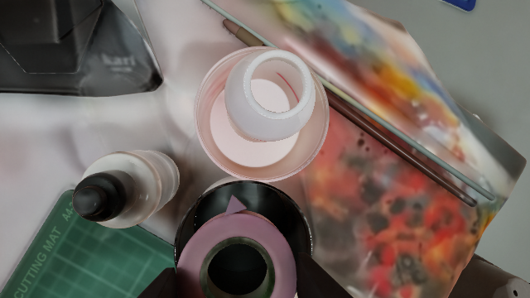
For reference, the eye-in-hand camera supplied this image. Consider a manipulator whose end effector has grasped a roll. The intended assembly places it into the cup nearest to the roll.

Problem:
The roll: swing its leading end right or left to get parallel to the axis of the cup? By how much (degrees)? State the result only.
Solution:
Left, 1 deg

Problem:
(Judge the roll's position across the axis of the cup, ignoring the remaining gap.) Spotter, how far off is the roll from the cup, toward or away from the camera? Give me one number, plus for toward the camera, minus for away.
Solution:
+2 mm

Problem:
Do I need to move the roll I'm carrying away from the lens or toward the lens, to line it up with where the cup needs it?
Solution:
I need to move it away from the lens.

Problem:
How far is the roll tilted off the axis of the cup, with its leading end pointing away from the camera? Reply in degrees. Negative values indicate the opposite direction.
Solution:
10

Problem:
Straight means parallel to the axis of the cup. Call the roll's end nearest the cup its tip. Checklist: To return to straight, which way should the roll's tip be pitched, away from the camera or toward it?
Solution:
The tip should be pitched 10° toward the camera.
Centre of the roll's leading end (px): (237, 263)
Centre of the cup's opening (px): (244, 249)
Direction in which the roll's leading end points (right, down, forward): [-0.07, 0.16, 0.98]
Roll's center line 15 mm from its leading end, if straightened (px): (238, 279)
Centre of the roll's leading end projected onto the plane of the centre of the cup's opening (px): (236, 247)
